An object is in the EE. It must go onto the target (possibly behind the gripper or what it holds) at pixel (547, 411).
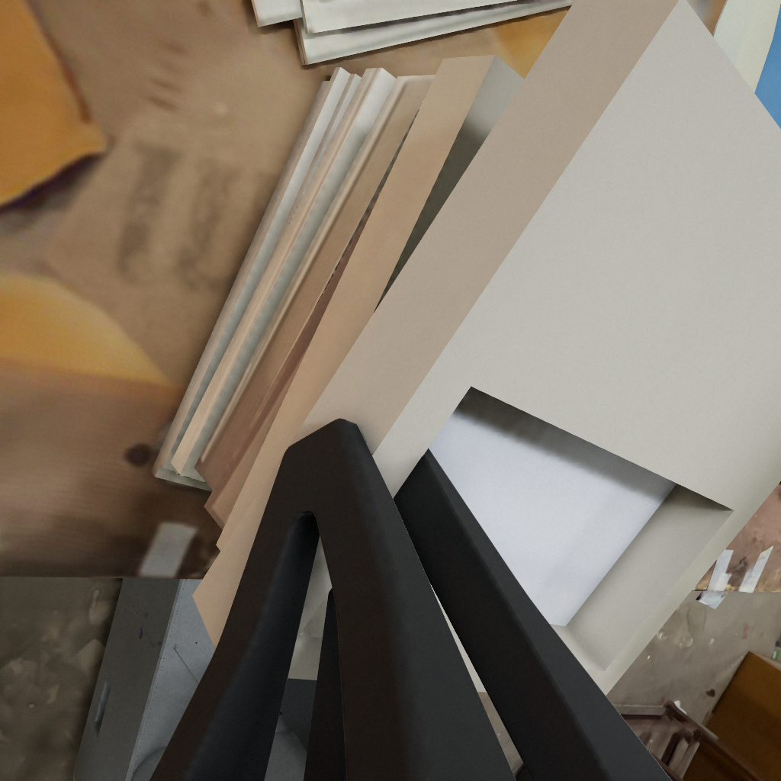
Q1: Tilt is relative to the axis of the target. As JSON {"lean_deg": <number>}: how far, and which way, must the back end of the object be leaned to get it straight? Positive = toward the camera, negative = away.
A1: {"lean_deg": 5}
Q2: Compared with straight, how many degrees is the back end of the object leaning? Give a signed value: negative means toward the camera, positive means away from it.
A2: +5°
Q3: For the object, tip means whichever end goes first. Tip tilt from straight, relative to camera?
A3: 5° toward the camera.
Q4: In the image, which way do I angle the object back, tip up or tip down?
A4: Tip down
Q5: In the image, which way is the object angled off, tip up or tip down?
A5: Tip up
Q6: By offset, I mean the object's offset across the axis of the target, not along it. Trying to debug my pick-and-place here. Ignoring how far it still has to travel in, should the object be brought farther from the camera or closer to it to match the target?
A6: Farther
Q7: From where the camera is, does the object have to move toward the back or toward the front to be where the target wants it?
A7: back
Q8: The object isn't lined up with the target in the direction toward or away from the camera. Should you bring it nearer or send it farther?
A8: Farther
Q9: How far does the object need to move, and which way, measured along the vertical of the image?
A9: 1.4 mm toward the bottom
